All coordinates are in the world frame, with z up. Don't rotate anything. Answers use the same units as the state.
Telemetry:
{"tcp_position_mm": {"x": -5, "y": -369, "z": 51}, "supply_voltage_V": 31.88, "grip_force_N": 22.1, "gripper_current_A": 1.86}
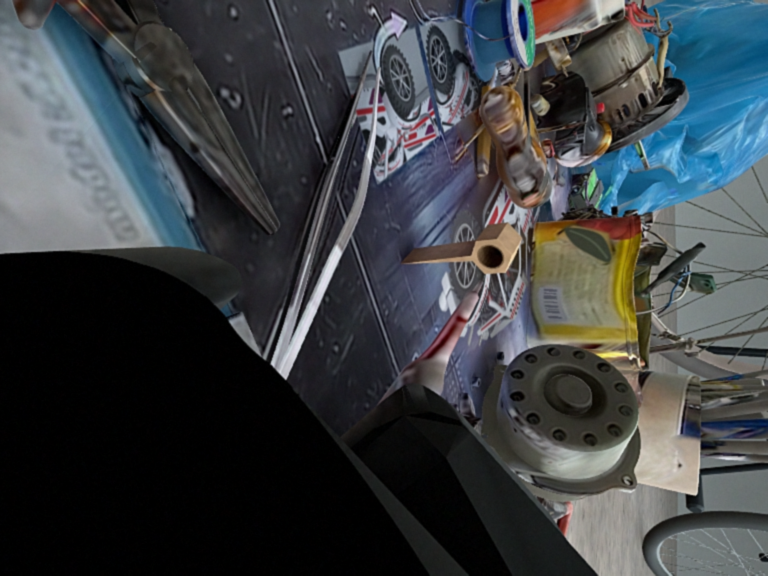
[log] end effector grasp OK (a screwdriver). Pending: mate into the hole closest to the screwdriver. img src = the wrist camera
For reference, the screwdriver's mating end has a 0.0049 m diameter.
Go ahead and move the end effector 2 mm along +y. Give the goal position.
{"x": -5, "y": -367, "z": 51}
